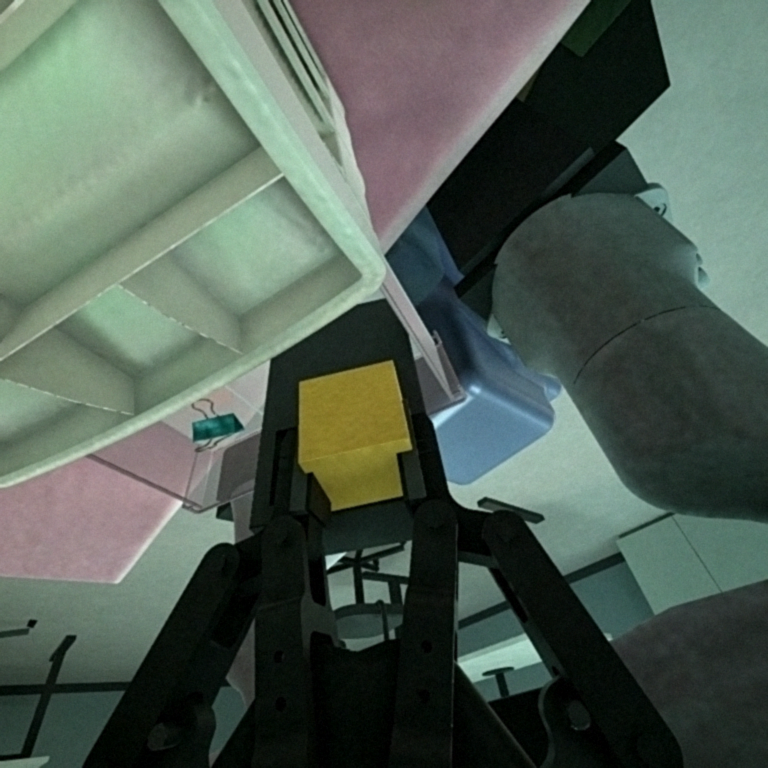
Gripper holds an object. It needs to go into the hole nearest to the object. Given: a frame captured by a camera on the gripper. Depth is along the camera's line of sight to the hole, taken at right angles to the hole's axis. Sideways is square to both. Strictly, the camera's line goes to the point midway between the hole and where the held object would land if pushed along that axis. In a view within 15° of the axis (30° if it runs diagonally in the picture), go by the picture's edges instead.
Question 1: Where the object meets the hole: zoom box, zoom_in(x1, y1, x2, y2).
zoom_in(180, 280, 600, 700)
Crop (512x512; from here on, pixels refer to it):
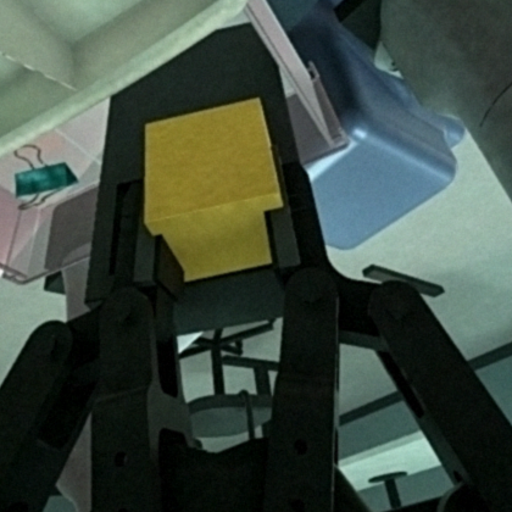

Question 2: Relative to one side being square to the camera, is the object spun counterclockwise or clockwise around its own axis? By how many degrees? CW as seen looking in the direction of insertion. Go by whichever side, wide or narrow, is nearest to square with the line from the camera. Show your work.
Across its leading end, its midline runs from (181, 232) to (285, 209)
Square to the camera, that would run from (182, 242) to (282, 200)
So it's rolled about 13° clockwise
Answer: clockwise, 13 degrees

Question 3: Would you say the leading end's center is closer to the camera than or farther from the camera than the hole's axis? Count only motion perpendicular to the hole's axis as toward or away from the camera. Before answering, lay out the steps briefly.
Leading end at (233, 221), hole at (164, 216)
Gap along the axis ≈ 2.5 mm
Pushed straight in, it lands at (234, 224)
Its miss has a component of 40.8 px closer to the camera
Scale that way ≈ 2.43 px/mm
Offset = 40.8 / 2.43 = 16.8 mm
Answer: closer

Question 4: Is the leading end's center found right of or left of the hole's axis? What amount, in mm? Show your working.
Leading end at (233, 221), hole at (164, 216)
Gap along the axis ≈ 2.5 mm
Pushed straight in, it lands at (234, 224)
Its miss has a component of 59.0 px right
Scale that way ≈ 3.0 px/mm
Offset = 59.0 / 3.0 = 19.7 mm
Answer: right, 19.7 mm

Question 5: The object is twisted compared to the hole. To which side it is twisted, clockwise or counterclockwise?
Counterclockwise

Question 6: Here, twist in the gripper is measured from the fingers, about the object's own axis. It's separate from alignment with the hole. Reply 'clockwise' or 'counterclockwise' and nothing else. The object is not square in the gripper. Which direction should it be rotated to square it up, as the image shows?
clockwise

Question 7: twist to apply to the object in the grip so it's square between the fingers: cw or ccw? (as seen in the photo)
cw

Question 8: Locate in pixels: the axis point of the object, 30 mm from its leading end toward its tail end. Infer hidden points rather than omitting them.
(210, 166)

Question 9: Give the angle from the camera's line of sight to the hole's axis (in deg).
38 degrees

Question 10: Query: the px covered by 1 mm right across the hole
3.0

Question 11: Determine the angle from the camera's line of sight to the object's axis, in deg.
33 degrees

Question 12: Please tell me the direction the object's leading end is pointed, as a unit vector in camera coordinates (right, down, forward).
[0.19, 0.65, 0.73]

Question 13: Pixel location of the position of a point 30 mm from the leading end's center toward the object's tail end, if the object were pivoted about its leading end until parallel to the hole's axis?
(210, 166)
